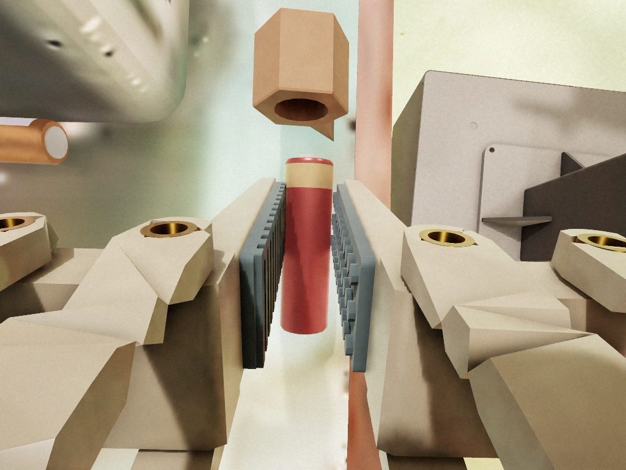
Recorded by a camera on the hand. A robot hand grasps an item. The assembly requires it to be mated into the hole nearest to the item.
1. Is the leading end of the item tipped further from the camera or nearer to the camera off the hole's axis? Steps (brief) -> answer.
If it were straight, the item would be seen about 73° from end-on
It's seen about 81° from end-on
Its tail end leans 81 - 73 = 8° further from the camera, so its leading end points nearer to the camera
=> nearer
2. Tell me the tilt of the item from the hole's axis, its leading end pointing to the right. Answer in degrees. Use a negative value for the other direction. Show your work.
Leading end at (309, 155)
50 mm back along its center line: (303, 328)
If it were straight, that would be at (306, 334)
The difference has a component of 2.3 px to the left
At about 3.55 px/mm, that's 2.3 / 3.55 = 0.6 mm
Its tail end leans asin(0.6 / 50) = 1° that way, so its leading end points to the right
=> 1
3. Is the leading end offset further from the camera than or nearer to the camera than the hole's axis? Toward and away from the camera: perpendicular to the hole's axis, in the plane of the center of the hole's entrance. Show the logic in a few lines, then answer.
Leading end at (309, 155), hole at (301, 110)
Gap along the axis ≈ 10.7 mm
Pushed straight in, it lands at (309, 118)
Its miss has a component of 7.7 px further from the camera
Scale that way ≈ 1.45 px/mm
Offset = 7.7 / 1.45 = 5.3 mm
=> further
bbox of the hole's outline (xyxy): [273, 98, 328, 121]
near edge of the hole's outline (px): (301, 98)
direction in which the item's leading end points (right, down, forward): [0.03, -1.00, -0.05]
